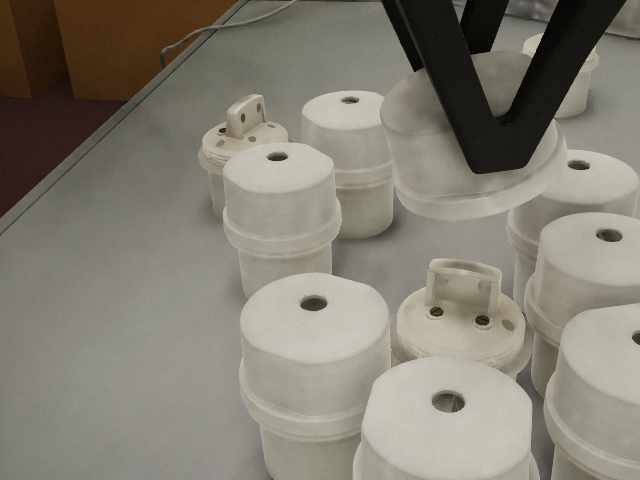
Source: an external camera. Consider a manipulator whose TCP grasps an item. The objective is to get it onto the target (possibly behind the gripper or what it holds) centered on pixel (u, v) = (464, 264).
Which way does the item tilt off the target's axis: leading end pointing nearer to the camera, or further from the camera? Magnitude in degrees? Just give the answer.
5° further
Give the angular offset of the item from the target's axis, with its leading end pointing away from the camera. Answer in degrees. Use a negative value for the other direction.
5
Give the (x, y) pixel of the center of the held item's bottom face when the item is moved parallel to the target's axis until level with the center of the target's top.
x=472, y=280
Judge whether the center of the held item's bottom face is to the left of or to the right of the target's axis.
right
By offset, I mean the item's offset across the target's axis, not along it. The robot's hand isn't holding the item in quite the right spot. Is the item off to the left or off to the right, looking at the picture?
It's off to the right.
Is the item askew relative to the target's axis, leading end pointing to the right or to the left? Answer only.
right
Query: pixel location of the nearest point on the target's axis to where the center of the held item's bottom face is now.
x=470, y=155
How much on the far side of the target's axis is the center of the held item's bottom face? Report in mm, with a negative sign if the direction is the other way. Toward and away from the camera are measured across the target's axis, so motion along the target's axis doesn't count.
-9
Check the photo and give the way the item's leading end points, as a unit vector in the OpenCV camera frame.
[0.32, 0.79, 0.53]
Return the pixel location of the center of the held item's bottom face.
x=479, y=169
